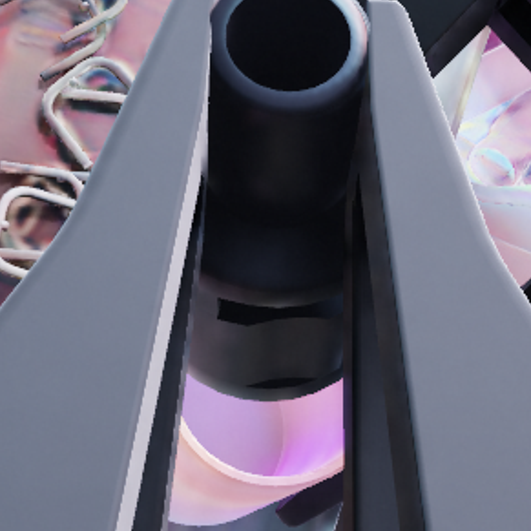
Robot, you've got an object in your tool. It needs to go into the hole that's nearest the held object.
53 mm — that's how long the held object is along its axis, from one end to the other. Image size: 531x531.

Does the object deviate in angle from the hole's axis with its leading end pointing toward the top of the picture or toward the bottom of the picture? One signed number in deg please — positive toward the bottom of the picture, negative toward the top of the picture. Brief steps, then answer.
Leading end at (267, 287)
50 mm back along its center line: (287, 54)
If it were straight, that would be at (393, 156)
The difference has a component of 99.9 px toward the top of the picture
At about 11.23 px/mm, that's 99.9 / 11.23 = 8.9 mm
Its back end leans asin(8.9 / 50) = 10° that way, so its leading end points toward the bottom of the picture
So: 10
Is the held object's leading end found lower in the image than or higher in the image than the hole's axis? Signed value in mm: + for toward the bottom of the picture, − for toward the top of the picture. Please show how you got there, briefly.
Leading end at (267, 287), hole at (276, 369)
Gap along the axis ≈ 32.6 mm
Pushed straight in, it lands at (214, 342)
Its miss has a component of 24.8 px toward the top of the picture
Scale that way ≈ 7.56 px/mm
Offset = 24.8 / 7.56 = 3.3 mm
So: -3.3
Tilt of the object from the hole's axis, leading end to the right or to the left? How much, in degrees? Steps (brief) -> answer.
Leading end at (267, 287)
50 mm back along its center line: (287, 54)
If it were straight, that would be at (393, 156)
The difference has a component of 101.7 px to the left
At about 11.57 px/mm, that's 101.7 / 11.57 = 8.8 mm
Its back end leans asin(8.8 / 50) = 10° that way, so its leading end points to the right
So: 10° right
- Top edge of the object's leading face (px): (267, 179)
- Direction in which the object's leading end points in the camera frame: [-0.07, 0.47, 0.88]
